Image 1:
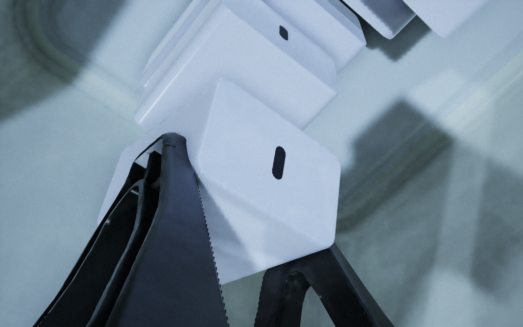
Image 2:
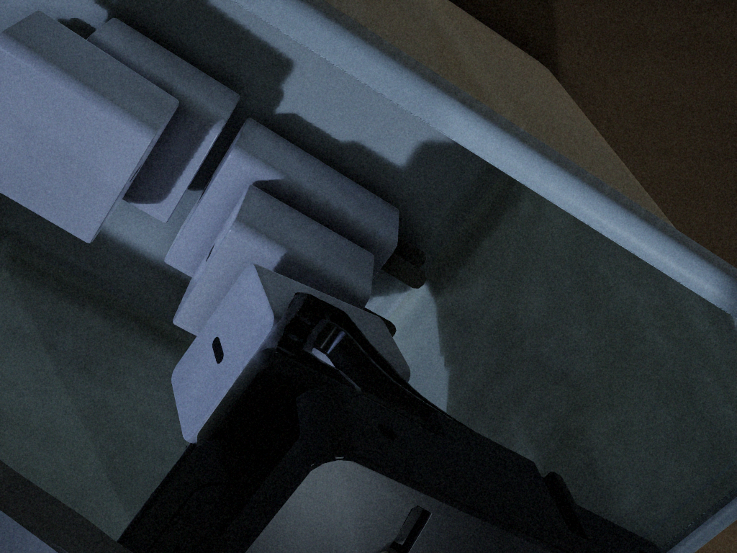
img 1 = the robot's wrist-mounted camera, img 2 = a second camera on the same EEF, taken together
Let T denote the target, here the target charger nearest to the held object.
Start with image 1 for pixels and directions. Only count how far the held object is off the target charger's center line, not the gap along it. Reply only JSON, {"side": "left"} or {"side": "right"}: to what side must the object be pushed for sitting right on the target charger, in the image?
{"side": "left"}
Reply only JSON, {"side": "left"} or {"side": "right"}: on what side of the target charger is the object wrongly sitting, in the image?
{"side": "right"}
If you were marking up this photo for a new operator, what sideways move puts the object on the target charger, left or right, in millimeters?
Left, 0.6 mm
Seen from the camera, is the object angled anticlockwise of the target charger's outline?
No
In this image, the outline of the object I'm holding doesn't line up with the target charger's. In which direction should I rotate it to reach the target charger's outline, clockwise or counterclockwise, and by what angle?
Counterclockwise, 5°.
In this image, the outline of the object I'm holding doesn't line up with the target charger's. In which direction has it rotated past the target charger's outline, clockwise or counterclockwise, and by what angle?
Clockwise, 5°.
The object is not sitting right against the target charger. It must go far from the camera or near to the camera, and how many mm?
Near to the camera, by 4.5 mm.
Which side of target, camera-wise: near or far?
Far.
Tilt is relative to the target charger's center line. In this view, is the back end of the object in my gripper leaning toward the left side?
Yes
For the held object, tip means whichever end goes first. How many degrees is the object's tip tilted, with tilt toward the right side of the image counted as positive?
4°
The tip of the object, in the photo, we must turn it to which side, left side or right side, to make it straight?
left
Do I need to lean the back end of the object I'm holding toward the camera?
Yes.
